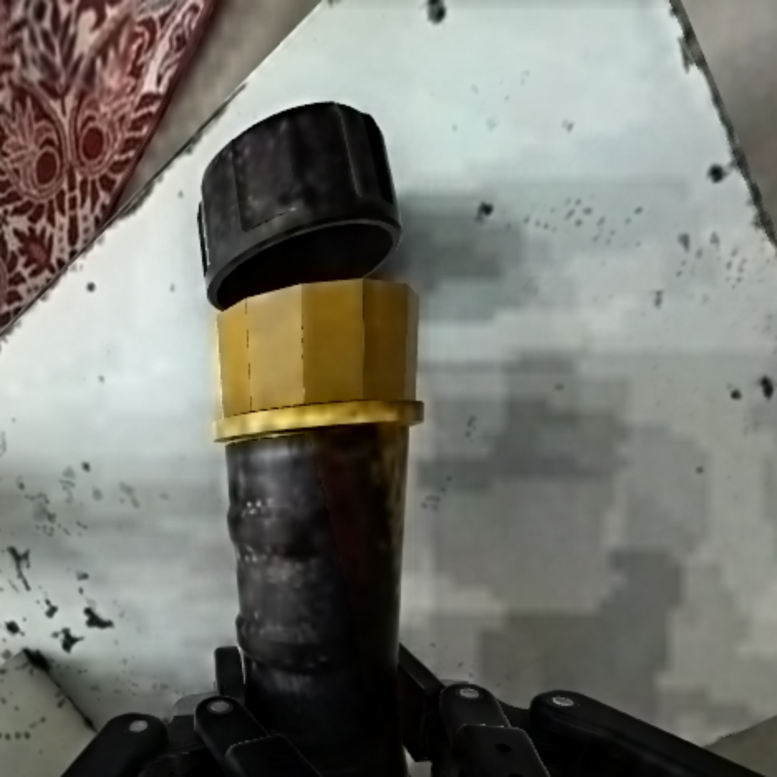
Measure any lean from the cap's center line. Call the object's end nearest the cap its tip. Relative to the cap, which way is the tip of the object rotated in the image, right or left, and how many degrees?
Right, 8.9 degrees
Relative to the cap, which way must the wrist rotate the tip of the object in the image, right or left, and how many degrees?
Left, 8.9 degrees
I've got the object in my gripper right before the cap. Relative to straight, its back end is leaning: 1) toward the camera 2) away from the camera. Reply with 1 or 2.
2
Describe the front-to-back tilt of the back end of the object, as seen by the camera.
Leaning away from the camera
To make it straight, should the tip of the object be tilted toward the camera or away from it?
The tip should be tilted 2.3° away from the camera.
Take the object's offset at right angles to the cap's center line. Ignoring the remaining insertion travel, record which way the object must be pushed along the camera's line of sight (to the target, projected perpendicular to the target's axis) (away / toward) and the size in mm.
Away, 25.8 mm
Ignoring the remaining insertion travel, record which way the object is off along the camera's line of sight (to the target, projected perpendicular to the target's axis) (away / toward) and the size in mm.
Toward, 25.8 mm
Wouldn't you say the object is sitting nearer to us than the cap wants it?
Yes
